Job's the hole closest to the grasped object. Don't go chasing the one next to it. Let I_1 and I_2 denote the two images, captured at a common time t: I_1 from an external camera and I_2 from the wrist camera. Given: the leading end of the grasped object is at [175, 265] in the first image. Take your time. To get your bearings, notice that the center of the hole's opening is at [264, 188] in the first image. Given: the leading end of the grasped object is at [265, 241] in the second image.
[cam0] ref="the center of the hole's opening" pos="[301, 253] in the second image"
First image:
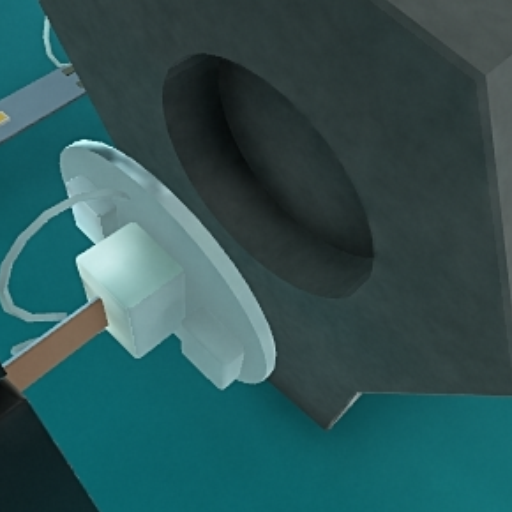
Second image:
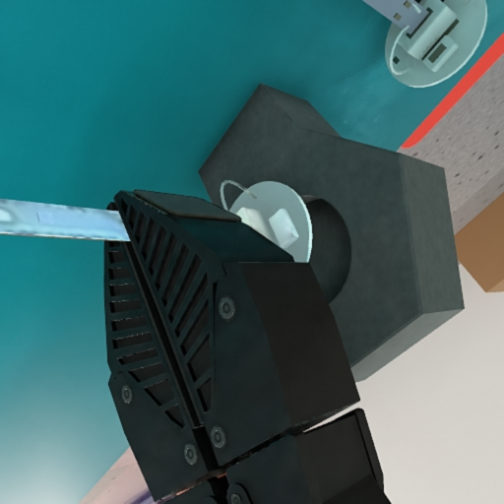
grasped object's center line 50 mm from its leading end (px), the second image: [143, 224]
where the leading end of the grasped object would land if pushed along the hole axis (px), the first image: [260, 203]
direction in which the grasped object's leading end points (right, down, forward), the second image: [0.70, 0.08, 0.71]
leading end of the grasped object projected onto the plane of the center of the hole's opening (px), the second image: [296, 243]
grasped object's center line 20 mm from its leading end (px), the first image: [48, 356]
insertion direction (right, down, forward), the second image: [0.71, 0.03, 0.71]
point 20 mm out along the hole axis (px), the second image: [264, 252]
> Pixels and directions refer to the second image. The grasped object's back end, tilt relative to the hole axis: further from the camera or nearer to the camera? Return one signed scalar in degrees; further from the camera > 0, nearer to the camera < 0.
0
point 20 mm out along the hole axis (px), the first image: [158, 264]
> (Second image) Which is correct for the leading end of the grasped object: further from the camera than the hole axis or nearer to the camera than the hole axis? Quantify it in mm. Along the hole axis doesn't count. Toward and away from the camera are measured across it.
further, 2.6 mm
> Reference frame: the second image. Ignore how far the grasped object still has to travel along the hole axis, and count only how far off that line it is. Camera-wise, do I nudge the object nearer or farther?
nearer
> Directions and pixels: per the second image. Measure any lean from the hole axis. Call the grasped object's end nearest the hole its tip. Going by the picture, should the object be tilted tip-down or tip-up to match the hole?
tip-up
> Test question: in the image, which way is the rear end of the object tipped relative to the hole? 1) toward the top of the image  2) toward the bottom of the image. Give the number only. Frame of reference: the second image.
1
